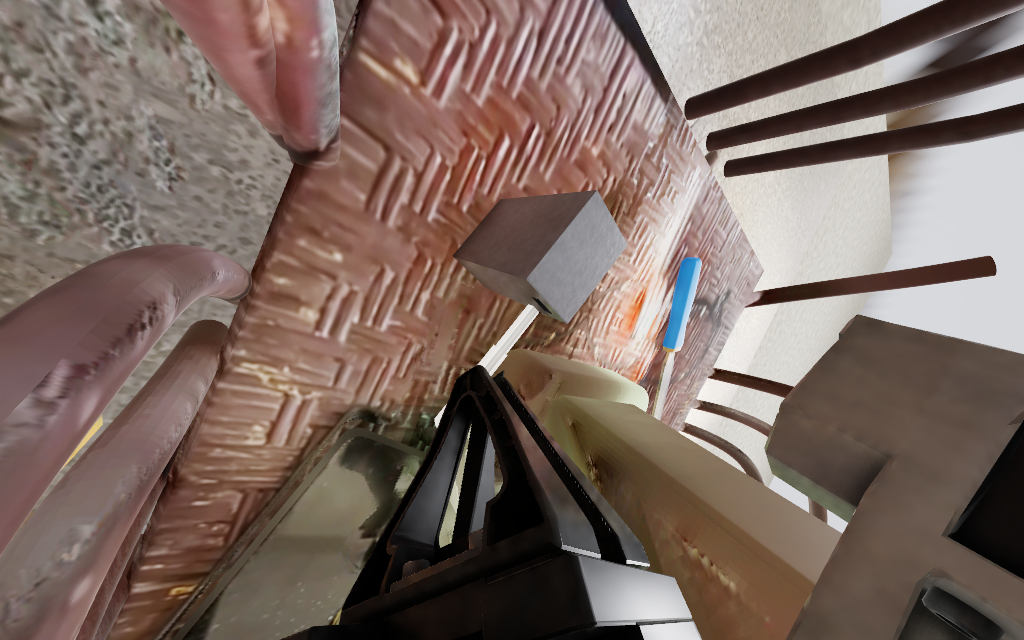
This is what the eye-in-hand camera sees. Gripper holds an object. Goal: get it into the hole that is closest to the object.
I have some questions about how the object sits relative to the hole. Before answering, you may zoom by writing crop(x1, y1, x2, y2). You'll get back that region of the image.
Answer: crop(480, 260, 580, 360)
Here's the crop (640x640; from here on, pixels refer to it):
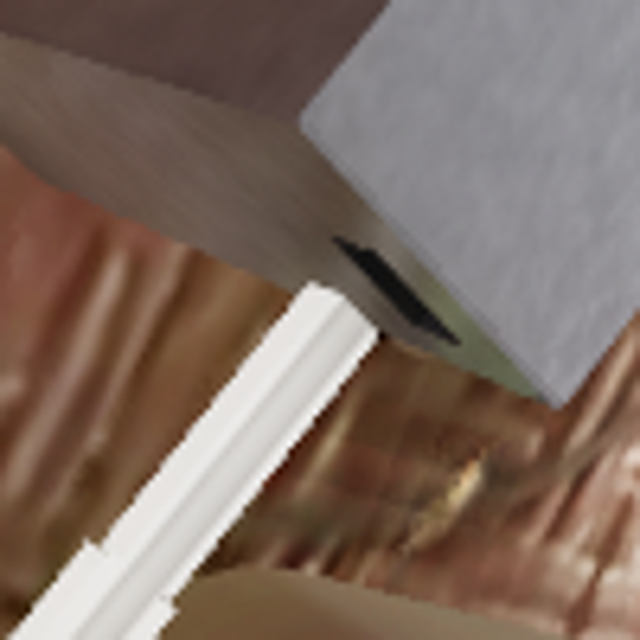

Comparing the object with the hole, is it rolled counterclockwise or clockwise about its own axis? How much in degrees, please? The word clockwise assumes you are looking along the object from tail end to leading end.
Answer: Can't tell exactly from this view: somewhere between 16.0 degrees clockwise and 12.0 degrees counterclockwise. I'd look again from closer, or from another side.

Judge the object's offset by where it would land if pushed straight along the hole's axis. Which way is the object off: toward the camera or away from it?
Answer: Away from the camera, 5.7 mm.

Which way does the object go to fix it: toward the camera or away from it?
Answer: Toward the camera, 5.7 mm.
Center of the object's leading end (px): (346, 306)
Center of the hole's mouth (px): (396, 291)
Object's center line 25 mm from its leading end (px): (123, 587)
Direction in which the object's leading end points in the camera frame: [0.62, -0.78, 0.10]
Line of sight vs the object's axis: 80.1 degrees
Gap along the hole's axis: 1.8 mm
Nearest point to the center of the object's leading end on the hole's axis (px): (379, 312)
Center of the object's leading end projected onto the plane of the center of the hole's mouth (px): (362, 286)
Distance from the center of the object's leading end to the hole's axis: 6.0 mm
